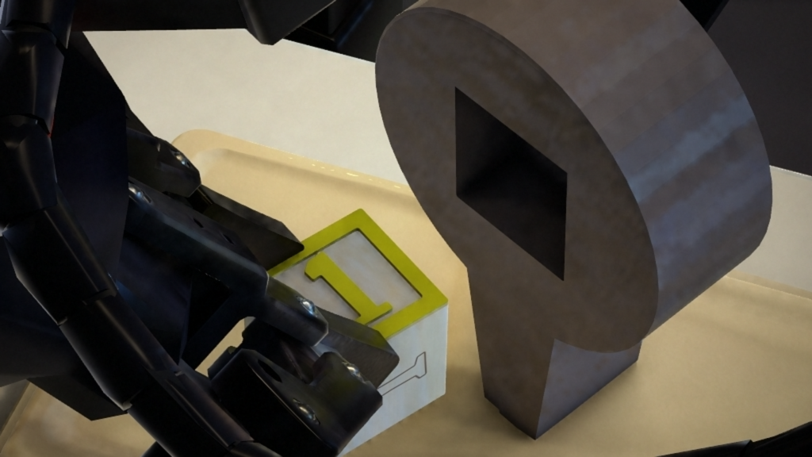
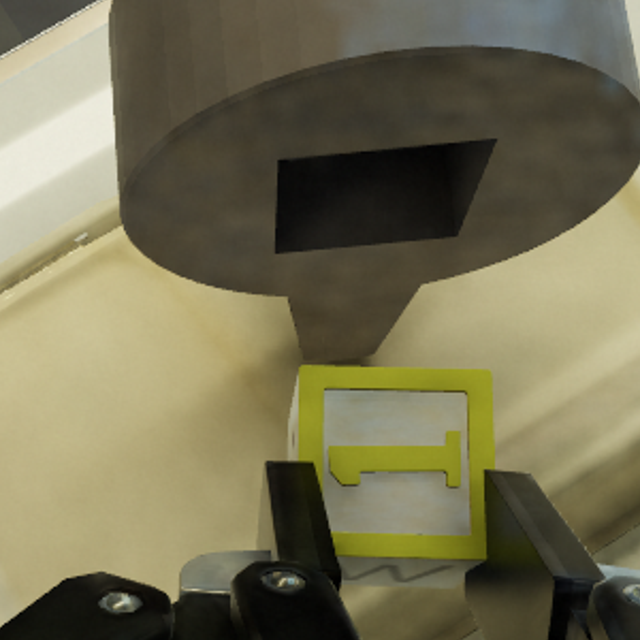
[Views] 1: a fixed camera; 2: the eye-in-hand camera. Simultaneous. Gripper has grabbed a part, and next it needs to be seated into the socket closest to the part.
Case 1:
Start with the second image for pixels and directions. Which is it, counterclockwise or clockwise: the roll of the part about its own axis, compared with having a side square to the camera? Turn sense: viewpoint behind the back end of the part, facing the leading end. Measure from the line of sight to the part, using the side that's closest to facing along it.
Clockwise

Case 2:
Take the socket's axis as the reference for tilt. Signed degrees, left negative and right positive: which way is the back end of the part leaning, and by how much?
-6°

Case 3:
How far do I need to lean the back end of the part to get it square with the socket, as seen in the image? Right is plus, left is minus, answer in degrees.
6°

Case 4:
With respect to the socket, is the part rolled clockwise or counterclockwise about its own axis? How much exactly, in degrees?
Clockwise, 2°

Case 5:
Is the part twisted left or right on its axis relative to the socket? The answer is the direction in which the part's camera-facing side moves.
Right

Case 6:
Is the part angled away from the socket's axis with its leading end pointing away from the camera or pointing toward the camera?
Away

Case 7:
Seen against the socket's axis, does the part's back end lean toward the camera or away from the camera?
Toward

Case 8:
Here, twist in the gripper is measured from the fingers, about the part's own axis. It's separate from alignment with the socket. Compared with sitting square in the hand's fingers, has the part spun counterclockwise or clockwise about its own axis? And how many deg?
Counterclockwise, 3°

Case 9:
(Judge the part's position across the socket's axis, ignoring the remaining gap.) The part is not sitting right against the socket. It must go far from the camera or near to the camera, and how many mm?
Near to the camera, by 13.1 mm.

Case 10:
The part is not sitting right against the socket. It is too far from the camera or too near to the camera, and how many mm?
Too far from the camera, by 13.1 mm.
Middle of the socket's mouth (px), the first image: (509, 184)
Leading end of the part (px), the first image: (403, 301)
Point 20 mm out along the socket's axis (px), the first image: (437, 238)
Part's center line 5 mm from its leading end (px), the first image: (383, 313)
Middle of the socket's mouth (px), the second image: (375, 201)
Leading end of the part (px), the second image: (381, 397)
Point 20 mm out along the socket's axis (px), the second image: (389, 320)
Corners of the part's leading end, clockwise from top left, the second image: (299, 365), (491, 369), (451, 425), (287, 421)
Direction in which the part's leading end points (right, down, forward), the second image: [0.04, -0.97, 0.25]
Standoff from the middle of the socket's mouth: 28.5 mm
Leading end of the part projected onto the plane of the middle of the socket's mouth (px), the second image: (362, 237)
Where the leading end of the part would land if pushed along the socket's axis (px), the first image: (506, 225)

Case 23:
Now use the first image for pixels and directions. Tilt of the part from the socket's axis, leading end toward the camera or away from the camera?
Toward

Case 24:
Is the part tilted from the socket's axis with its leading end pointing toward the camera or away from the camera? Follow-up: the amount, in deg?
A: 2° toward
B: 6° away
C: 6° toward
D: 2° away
A
